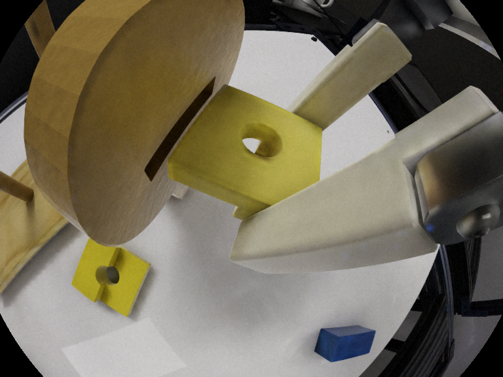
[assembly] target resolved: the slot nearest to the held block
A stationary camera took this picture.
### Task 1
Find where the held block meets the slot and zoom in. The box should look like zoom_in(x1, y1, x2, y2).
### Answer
zoom_in(120, 0, 410, 290)
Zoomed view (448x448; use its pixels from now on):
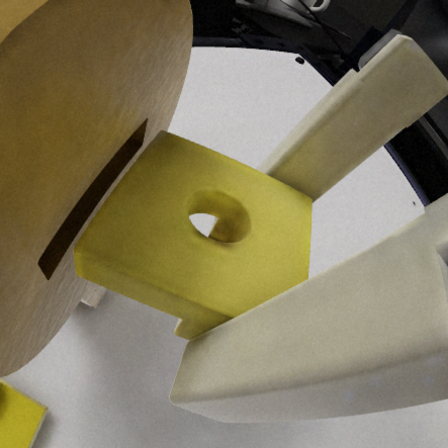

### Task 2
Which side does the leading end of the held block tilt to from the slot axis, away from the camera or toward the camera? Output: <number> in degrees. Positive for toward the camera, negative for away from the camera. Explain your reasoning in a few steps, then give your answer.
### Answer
If it were straight, the held block would be seen about 75° from end-on
It's seen about 75° from end-on
Its rear end leans 75 - 75 = 0°
So: 0

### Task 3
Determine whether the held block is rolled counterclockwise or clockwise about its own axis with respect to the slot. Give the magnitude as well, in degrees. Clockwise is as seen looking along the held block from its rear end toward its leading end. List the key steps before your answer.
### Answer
Across its leading end, its midline runs from (72,263) to (158,141)
Matched to the slot, that would run from (74,271) to (160,131)
So it's rolled about 9° clockwise
So: clockwise, 9 deg
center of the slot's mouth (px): (98,189)
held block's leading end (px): (122,188)
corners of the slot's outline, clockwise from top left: (148,116), (142,144), (48,281), (37,262)
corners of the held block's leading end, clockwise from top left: (161,128), (155,153), (74,275), (71,250)
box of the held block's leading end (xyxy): [71, 128, 161, 275]
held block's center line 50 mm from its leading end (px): (297,265)
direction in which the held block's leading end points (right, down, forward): [-0.92, -0.38, -0.13]
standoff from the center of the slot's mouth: 5.8 mm
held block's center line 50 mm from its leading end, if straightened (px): (292,275)
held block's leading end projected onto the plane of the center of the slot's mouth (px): (102,180)
